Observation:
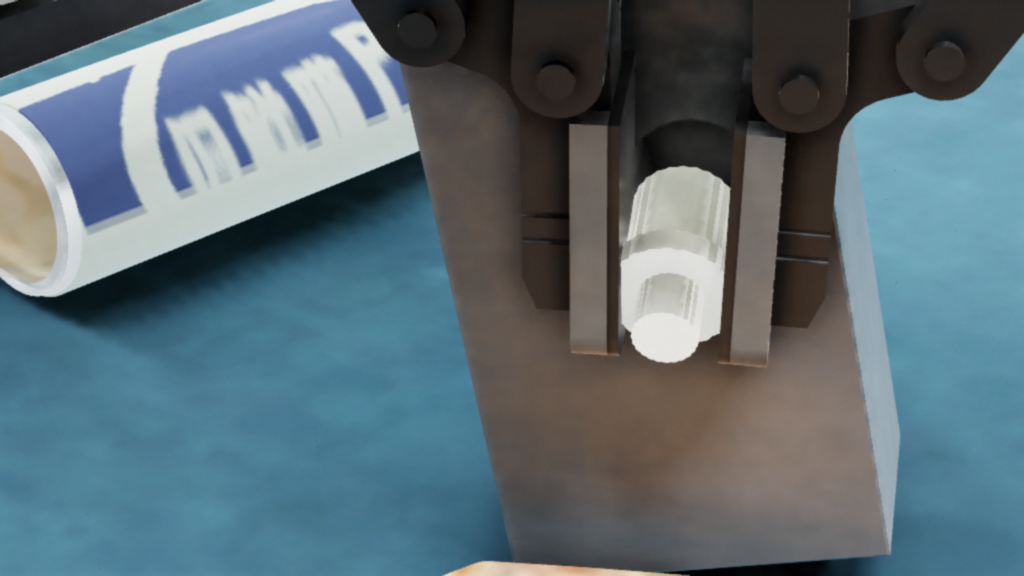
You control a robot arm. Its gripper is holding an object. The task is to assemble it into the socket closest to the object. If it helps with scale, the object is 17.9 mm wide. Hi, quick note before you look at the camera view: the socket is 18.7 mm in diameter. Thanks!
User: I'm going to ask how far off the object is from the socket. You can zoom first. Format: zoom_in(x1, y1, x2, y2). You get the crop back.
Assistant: zoom_in(490, 60, 830, 400)
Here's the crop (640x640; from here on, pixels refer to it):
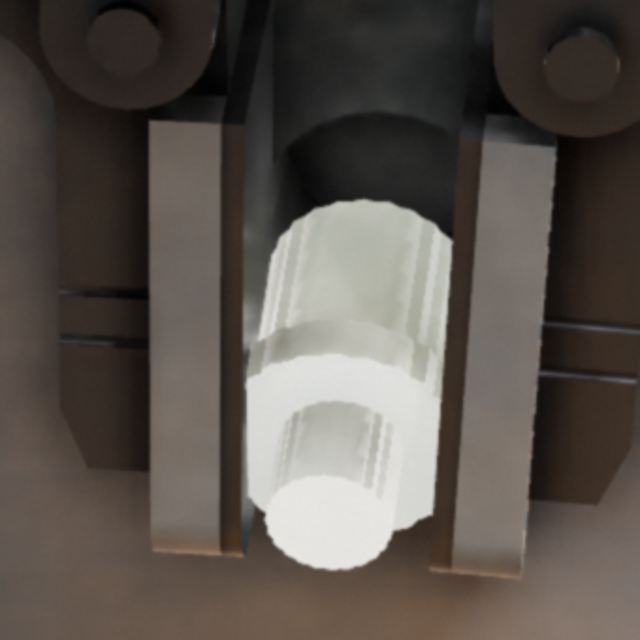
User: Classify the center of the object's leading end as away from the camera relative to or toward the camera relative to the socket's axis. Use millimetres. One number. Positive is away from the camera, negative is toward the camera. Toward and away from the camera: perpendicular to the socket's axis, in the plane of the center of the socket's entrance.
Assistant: 2
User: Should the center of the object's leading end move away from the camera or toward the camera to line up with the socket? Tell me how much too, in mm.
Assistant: Toward, 2 mm
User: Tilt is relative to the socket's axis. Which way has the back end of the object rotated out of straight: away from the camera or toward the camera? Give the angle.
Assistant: Away from the camera, 13°
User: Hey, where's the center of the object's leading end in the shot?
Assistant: x=369, y=270
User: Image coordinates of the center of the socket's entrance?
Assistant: x=381, y=225
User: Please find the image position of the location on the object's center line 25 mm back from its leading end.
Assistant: x=332, y=495
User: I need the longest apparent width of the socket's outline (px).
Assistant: 252 px
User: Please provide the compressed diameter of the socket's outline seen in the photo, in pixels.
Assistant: 223 px
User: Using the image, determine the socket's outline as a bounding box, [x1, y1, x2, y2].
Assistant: [257, 111, 507, 337]
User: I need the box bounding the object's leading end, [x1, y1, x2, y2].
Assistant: [270, 193, 468, 346]
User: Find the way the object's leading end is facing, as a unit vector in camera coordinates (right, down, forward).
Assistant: [0.15, -0.66, 0.73]
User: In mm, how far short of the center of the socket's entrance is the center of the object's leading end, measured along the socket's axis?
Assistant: 4 mm
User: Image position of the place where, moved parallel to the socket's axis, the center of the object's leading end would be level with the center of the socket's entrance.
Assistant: x=374, y=248
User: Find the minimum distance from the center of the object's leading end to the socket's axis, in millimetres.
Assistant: 2 mm
